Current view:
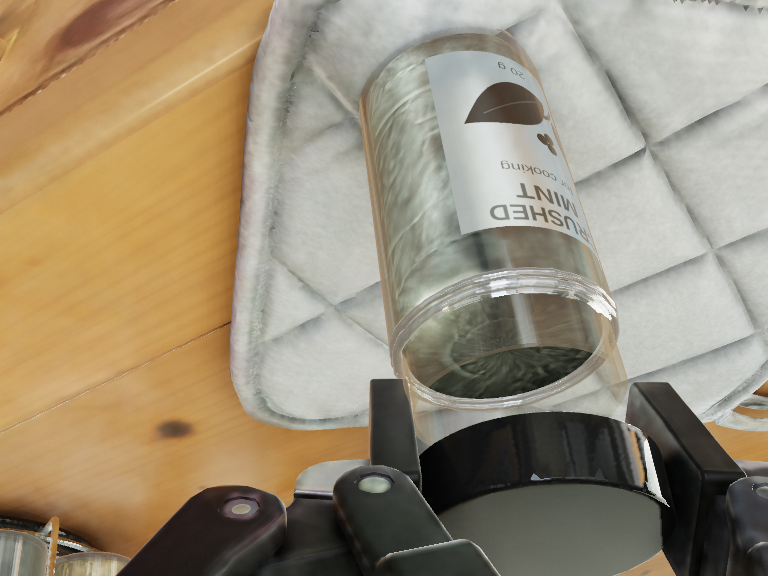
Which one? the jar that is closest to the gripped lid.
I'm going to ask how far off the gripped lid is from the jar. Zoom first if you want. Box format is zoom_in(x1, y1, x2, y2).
zoom_in(368, 176, 768, 576)
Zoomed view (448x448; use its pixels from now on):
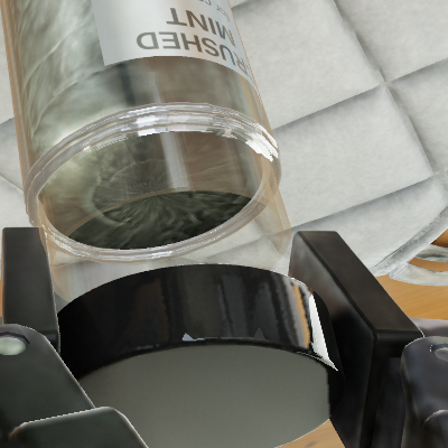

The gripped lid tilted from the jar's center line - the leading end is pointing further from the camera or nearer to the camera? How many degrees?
3° further

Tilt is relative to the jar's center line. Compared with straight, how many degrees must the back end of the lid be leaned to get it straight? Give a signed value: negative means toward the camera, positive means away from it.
+3°

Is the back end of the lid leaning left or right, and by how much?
Left, 4°

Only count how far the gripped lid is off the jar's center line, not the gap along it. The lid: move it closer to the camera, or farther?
Closer

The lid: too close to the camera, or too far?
Too far

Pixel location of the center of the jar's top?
(167, 257)

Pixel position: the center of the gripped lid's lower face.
(184, 337)

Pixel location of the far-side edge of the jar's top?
(179, 310)

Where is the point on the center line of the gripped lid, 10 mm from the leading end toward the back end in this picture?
(193, 396)

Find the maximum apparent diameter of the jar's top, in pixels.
252

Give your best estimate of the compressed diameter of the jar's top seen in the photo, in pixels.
121

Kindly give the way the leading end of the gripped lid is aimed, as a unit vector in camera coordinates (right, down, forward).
[-0.02, -0.77, 0.64]

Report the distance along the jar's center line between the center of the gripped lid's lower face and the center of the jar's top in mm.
11.7 mm

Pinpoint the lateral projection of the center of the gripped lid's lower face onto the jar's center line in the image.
(182, 322)

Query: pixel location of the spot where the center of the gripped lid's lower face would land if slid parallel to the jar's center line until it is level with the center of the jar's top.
(170, 272)

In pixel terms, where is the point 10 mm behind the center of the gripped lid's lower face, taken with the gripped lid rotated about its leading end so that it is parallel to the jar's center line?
(197, 397)

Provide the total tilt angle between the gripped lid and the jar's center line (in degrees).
5
